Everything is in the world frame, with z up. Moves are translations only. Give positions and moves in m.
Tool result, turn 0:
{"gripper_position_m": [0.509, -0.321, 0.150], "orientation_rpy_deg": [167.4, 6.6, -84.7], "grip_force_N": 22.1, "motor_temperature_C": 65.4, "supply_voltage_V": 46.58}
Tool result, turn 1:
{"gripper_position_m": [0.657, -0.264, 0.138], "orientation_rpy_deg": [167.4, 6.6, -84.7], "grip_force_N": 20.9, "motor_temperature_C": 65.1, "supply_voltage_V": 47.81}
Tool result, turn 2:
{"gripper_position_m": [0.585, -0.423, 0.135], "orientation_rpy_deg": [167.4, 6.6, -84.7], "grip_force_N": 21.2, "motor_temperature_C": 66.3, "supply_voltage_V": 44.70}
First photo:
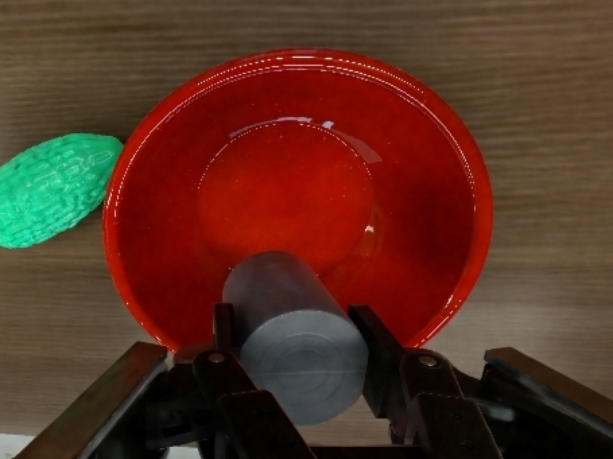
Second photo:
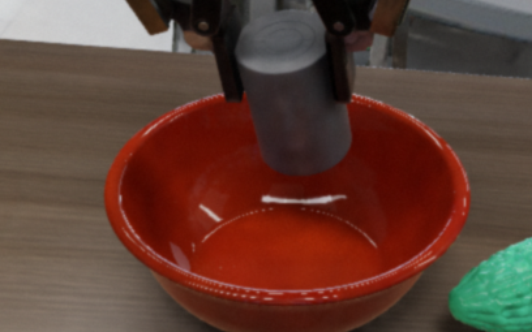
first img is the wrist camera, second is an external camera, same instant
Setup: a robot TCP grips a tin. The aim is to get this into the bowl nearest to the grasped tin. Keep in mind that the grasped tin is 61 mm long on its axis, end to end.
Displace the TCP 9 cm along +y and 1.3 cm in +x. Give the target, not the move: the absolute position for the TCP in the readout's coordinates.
[0.598, -0.333, 0.135]
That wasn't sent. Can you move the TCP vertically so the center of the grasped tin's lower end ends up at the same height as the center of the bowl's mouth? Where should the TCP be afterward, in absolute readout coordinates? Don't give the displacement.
[0.585, -0.423, 0.128]
